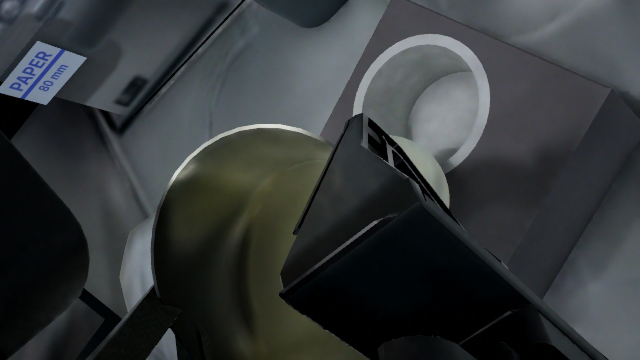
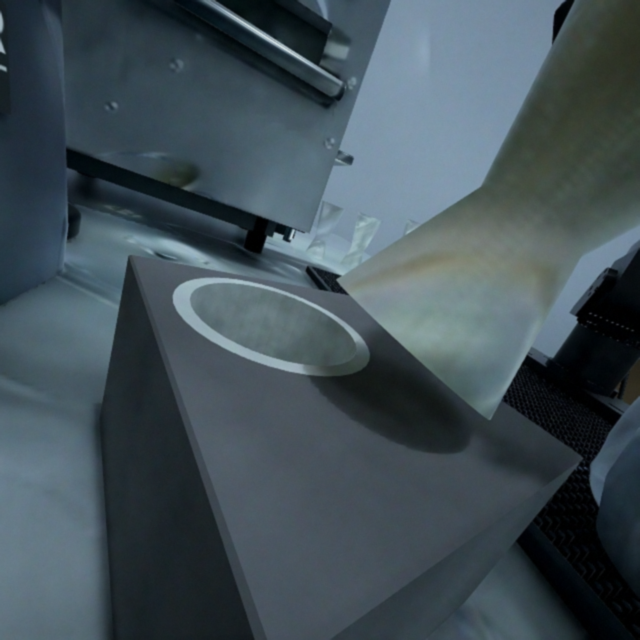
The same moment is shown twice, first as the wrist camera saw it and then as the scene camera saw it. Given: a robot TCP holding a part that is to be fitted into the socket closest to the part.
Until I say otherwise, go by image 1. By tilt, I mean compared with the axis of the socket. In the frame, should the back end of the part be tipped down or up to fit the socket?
up
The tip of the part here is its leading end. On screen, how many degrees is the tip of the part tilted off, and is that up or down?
10°, up
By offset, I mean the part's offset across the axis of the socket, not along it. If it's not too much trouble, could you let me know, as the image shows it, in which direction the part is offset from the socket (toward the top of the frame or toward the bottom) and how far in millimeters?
Toward the bottom of the frame, 34 mm
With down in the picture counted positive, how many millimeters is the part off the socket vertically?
34 mm
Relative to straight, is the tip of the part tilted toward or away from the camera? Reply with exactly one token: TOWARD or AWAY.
AWAY
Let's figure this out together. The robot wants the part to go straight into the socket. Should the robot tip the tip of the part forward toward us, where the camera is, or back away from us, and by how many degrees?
Forward toward us, 19 degrees.
